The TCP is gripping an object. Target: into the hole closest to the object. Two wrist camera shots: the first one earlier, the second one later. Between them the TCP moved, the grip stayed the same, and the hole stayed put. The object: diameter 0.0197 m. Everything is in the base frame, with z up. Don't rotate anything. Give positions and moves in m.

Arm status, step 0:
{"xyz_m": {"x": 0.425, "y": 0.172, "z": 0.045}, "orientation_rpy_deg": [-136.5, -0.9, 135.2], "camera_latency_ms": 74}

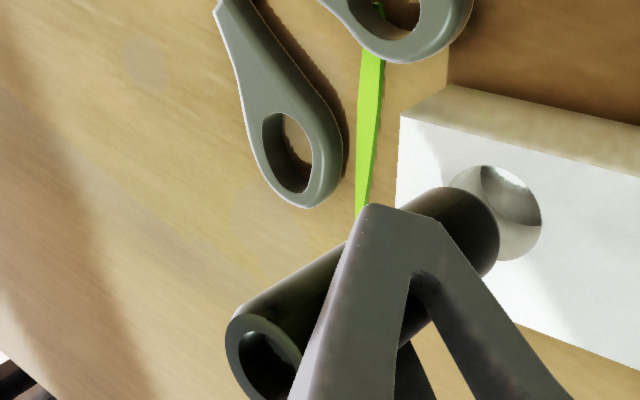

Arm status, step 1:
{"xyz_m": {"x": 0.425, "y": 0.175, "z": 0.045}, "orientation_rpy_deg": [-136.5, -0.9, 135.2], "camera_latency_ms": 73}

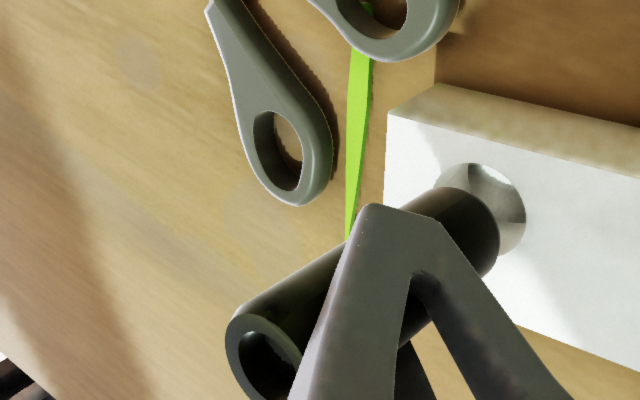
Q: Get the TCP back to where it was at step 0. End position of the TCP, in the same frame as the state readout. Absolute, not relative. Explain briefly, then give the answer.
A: Now at {"x": 0.425, "y": 0.175, "z": 0.045}
Move by {"x": 0.000, "y": -0.003, "z": 0.000}
x: 0.425 + 0.000 = 0.425
y: 0.175 - 0.003 = 0.172
z: 0.045 + 0.000 = 0.045
Answer: {"x": 0.425, "y": 0.172, "z": 0.045}
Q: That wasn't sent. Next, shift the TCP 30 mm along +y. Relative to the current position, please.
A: {"x": 0.000, "y": 0.030, "z": 0.000}
